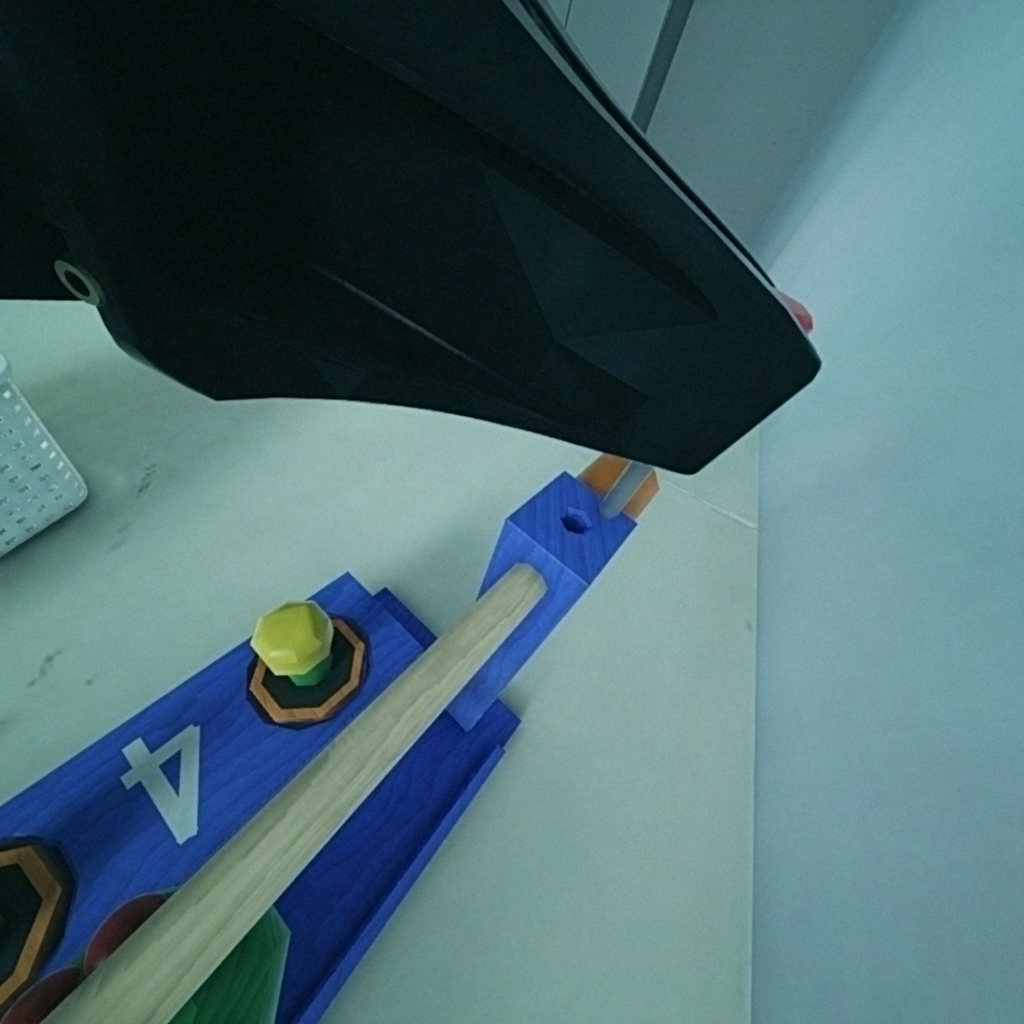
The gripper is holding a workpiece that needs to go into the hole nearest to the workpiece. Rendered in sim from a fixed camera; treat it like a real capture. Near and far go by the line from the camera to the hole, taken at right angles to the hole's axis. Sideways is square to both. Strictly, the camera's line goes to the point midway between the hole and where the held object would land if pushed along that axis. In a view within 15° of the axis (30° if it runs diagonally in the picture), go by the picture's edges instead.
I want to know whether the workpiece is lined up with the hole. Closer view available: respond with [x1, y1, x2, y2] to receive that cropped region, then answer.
[530, 420, 670, 560]
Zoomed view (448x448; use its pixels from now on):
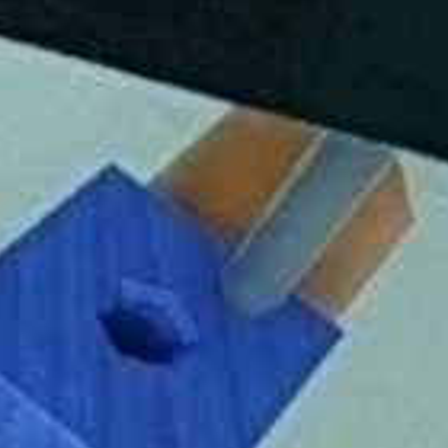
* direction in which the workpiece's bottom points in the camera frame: [-0.26, 0.61, 0.75]
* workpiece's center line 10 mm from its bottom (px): (303, 217)

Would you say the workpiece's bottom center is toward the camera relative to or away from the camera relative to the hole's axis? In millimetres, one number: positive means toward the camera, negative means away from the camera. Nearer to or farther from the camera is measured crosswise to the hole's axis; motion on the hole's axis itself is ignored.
-4.7

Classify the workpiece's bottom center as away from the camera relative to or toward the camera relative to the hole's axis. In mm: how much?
away, 4.7 mm
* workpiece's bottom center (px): (234, 310)
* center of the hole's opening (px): (146, 323)
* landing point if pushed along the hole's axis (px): (228, 319)

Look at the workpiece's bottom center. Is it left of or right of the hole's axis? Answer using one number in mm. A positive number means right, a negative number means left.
4.6
